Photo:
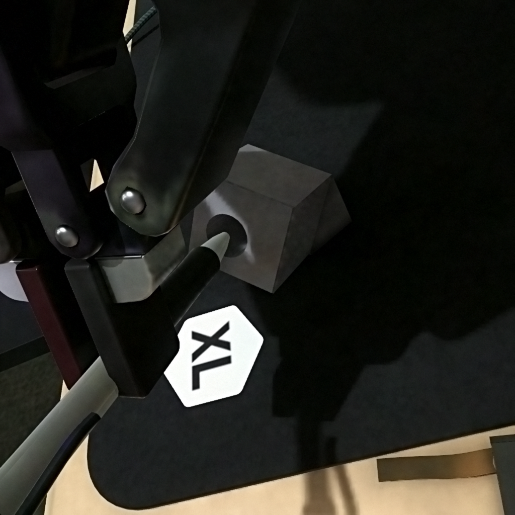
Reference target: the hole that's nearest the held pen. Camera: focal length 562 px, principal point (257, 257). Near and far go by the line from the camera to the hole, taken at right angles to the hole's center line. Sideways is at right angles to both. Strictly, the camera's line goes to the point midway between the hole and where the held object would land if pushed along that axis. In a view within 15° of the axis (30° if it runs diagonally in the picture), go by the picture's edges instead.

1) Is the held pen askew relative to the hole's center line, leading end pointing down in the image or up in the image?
Up
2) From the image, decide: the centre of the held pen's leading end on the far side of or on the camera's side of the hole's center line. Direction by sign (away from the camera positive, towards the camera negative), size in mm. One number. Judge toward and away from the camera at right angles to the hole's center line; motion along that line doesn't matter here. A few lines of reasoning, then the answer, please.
Leading end at (225, 236), hole at (226, 236)
Gap along the axis ≈ 1.0 mm
Pushed straight in, it lands at (226, 235)
Its miss has a component of 0.5 px towards the camera
Scale that way ≈ 2.23 px/mm
Offset = 0.5 / 2.23 = 0.2 mm
Final answer: -0.2
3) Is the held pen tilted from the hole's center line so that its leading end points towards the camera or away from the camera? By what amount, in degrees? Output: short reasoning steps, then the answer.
If it were straight, the held pen would be seen about 38° from end-on
It's seen about 37° from end-on
Its back end leans 38 - 37 = 1° towards the camera, so its leading end points away from the camera
Final answer: 1° away
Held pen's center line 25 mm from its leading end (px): (195, 272)
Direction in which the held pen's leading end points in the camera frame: [0.33, -0.49, 0.81]
